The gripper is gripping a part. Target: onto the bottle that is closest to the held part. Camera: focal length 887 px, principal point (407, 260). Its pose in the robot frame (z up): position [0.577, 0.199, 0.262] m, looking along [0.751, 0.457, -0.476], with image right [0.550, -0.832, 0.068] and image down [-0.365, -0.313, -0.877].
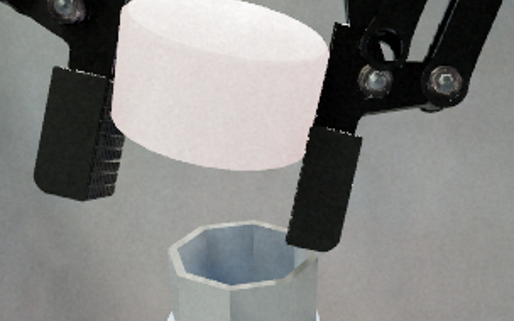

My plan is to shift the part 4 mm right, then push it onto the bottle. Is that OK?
No. Tilt the part's back end 10° left and 2° farther from the camera, pivoting on its lower end. Then make that move, and push it straight on.

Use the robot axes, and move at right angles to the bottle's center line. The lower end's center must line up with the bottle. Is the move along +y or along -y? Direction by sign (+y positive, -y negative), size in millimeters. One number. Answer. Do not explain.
-3

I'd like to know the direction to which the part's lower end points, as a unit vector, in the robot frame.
[-0.09, 0.15, -0.98]

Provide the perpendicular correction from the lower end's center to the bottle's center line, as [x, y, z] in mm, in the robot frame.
[2.9, -2.8, 0.0]

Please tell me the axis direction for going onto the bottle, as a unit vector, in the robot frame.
[0.00, 0.00, -1.00]
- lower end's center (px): (213, 125)
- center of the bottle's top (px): (243, 252)
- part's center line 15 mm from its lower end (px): (228, 31)
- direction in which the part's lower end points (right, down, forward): [-0.24, 0.85, 0.47]
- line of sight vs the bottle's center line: 62°
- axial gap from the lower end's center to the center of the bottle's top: 22 mm
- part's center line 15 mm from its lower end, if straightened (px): (209, 27)
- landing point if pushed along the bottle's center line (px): (218, 253)
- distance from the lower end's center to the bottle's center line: 4 mm
